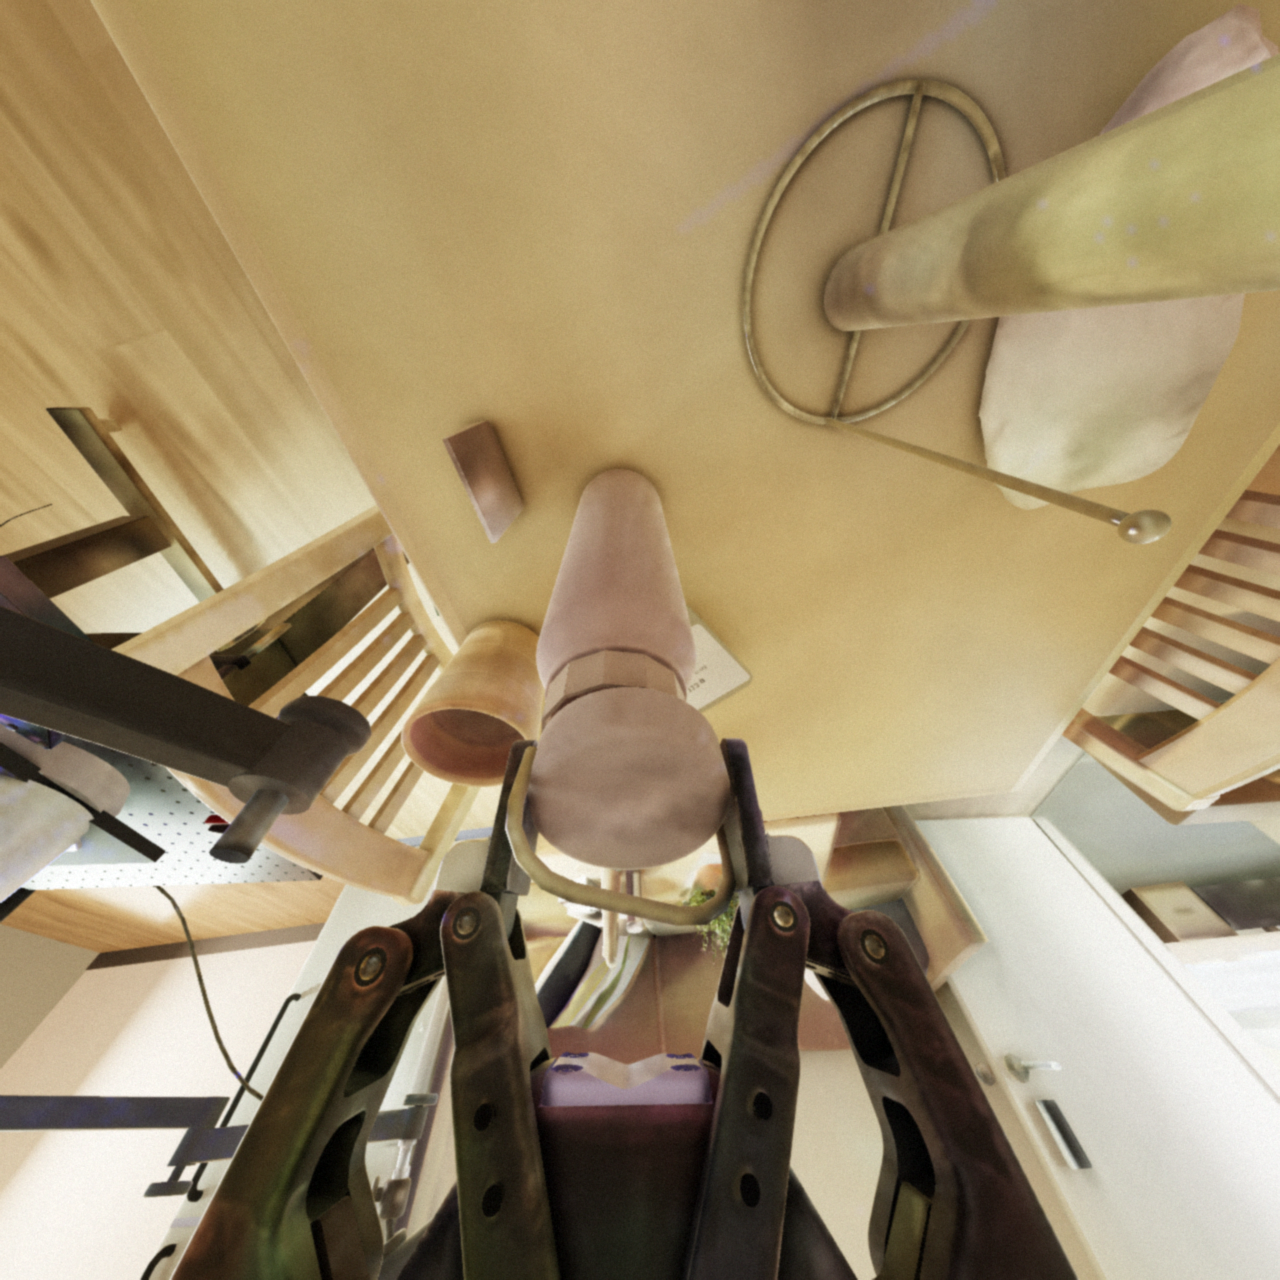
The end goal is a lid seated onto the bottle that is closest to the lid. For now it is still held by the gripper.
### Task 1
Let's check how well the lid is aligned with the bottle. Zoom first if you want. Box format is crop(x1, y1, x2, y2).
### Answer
crop(410, 560, 880, 1030)
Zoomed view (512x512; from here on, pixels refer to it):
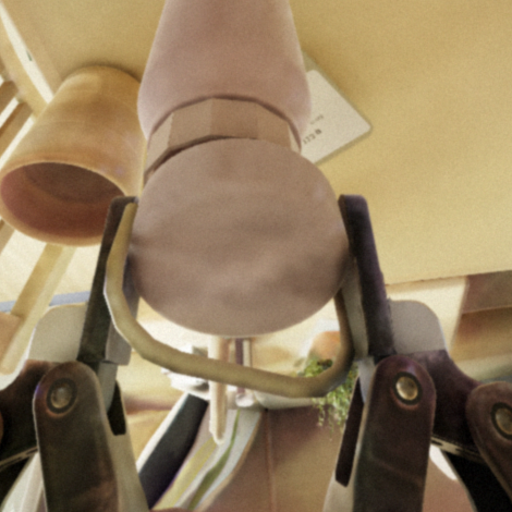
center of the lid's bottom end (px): (238, 218)
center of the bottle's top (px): (223, 194)
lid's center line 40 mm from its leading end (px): (237, 356)
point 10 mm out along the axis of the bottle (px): (223, 220)
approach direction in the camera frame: [-0.03, -0.60, 0.80]
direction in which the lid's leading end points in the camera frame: [-0.02, -0.47, 0.88]
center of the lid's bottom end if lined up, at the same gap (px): (223, 224)
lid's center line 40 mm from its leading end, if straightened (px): (240, 370)
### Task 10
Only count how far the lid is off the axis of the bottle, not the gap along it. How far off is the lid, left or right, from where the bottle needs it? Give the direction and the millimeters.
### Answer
4.7 mm right
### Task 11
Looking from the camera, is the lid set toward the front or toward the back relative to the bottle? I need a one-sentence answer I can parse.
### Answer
It is set toward the front.
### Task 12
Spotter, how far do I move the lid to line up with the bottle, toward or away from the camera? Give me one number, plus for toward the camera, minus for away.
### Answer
-2.8 mm
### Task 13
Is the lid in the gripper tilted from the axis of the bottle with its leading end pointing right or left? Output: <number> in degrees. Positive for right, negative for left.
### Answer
1
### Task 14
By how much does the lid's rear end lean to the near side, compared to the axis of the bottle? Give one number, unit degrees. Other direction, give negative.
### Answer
9
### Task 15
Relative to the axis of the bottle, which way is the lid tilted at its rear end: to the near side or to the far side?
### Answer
near side
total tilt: 9 degrees
